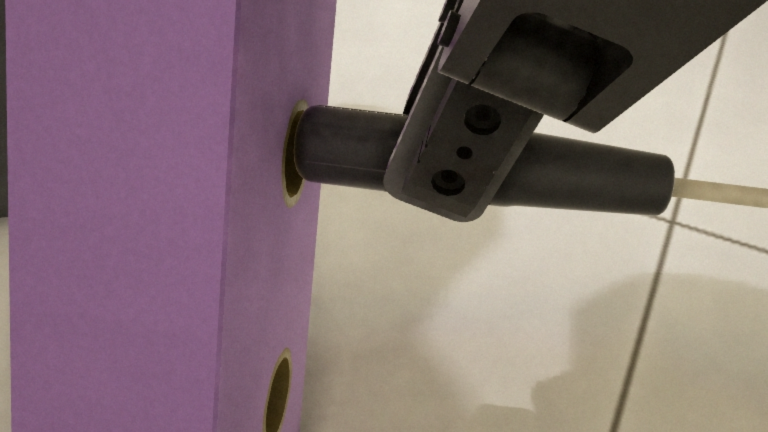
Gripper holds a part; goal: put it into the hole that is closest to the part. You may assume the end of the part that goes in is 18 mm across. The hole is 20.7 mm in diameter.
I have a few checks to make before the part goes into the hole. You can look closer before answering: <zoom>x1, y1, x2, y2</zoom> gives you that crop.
<zoom>160, 0, 560, 400</zoom>
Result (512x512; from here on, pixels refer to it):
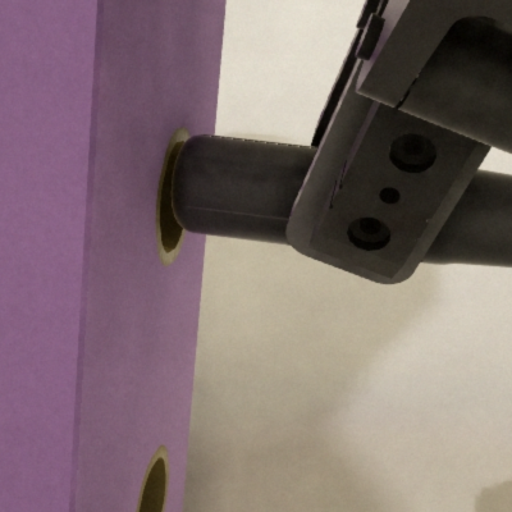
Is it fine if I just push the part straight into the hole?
Not yet. Move the part 0.29 cm down in the image and 0.15 cm farther from the camera. Then slide it straight in.
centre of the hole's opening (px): [175, 196]
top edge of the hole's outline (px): [182, 139]
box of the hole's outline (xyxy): [159, 141, 190, 252]
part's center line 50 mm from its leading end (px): [459, 215]
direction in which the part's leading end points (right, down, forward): [-0.98, -0.13, 0.12]
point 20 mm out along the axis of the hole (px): [283, 210]
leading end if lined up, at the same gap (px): [180, 197]
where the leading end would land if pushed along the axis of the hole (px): [175, 180]
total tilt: 0.5°
